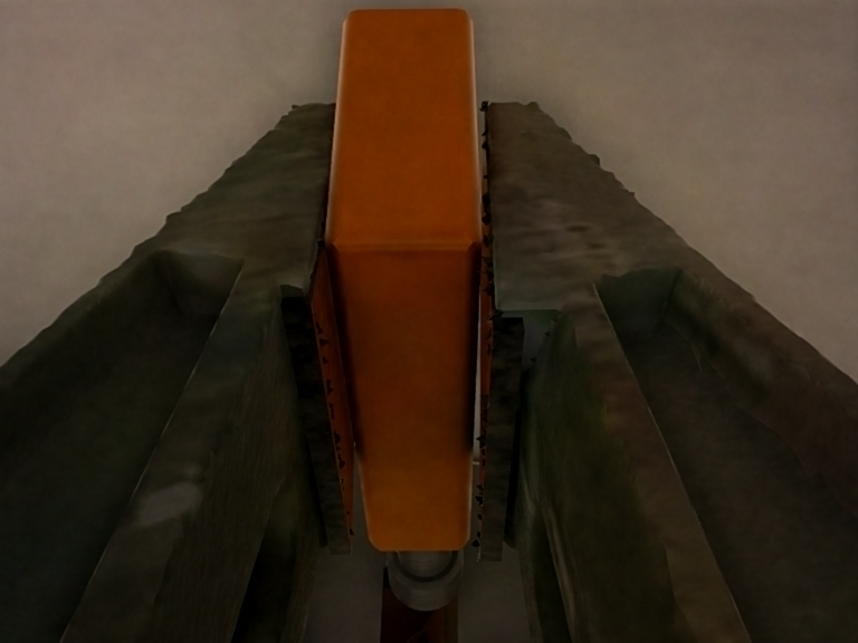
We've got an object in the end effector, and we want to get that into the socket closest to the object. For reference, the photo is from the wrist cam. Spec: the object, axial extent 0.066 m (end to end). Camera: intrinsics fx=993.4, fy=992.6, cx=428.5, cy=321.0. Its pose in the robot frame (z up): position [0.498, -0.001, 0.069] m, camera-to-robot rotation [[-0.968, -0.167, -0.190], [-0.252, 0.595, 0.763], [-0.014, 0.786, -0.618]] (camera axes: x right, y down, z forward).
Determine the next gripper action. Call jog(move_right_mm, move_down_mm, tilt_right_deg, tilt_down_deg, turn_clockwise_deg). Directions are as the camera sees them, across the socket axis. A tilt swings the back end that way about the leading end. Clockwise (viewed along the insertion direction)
jog(2.6, -1.9, 15, -2, 0)

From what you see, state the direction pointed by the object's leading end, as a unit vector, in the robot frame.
[-0.27, 0.96, -0.02]

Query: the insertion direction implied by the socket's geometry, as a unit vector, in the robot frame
[0.00, 1.00, 0.01]

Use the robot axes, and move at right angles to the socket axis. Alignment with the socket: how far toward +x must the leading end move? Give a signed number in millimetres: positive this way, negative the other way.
-2.6

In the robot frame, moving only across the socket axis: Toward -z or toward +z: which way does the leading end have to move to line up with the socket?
-z
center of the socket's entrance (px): [420, 608]
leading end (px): [425, 577]
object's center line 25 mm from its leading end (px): [421, 465]
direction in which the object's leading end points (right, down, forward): [0.01, 0.60, 0.80]
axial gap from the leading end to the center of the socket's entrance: 12.8 mm
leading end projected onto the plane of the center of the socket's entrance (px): [398, 621]
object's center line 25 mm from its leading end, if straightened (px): [495, 462]
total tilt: 16°
